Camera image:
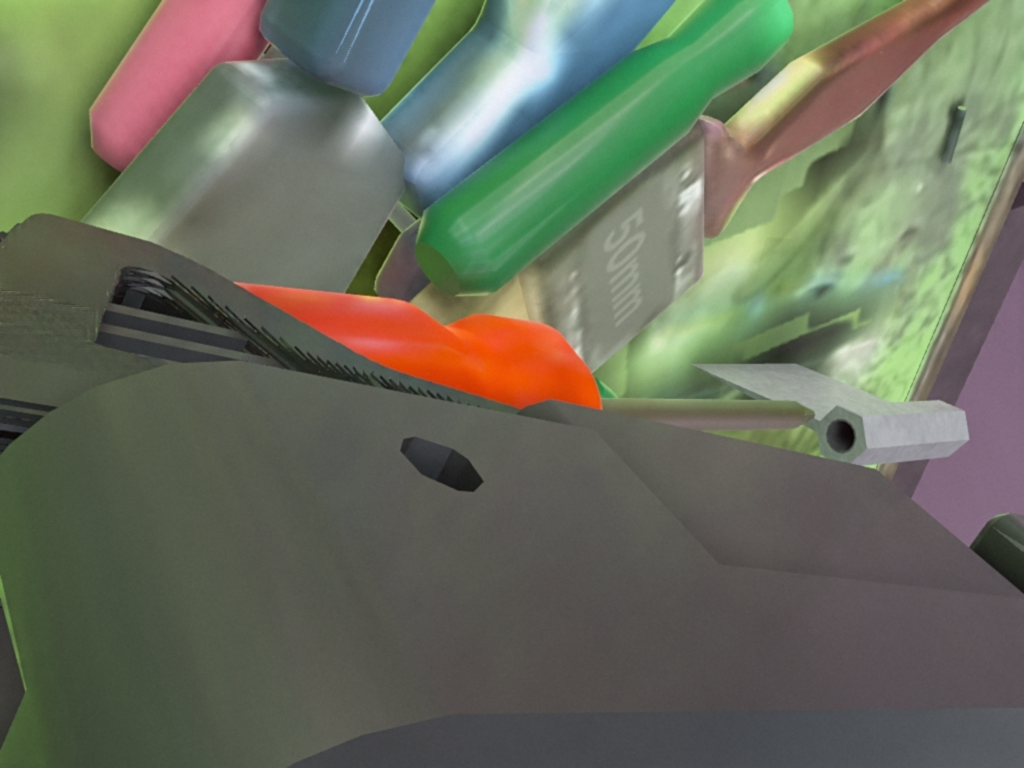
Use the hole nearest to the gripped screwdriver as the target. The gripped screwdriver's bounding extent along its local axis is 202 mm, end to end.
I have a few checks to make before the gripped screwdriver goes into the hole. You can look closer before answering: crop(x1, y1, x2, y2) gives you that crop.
crop(720, 330, 890, 500)
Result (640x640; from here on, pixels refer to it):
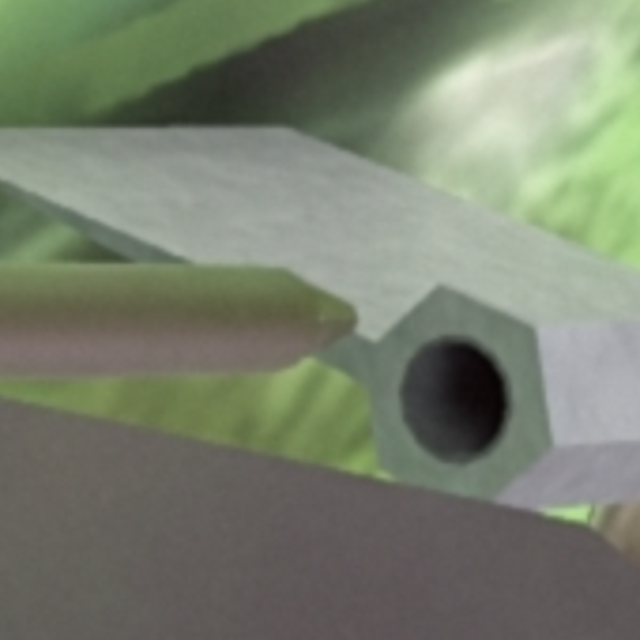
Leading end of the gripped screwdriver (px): [343, 318]
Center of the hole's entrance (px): [455, 399]
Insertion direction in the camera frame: [0.75, -0.01, 0.67]
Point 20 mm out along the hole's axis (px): [253, 414]
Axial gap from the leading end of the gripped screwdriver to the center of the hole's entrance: 11.0 mm
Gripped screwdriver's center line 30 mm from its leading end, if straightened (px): [12, 335]
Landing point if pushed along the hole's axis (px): [452, 313]
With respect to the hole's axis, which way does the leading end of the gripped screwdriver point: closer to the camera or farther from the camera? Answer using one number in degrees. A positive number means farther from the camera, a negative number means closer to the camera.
9
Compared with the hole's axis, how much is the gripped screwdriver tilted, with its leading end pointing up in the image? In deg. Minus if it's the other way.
-1
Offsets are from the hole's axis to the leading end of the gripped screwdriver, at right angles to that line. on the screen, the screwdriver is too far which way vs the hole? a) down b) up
b
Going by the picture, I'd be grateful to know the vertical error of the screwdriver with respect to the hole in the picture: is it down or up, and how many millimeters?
Up, 5.0 mm
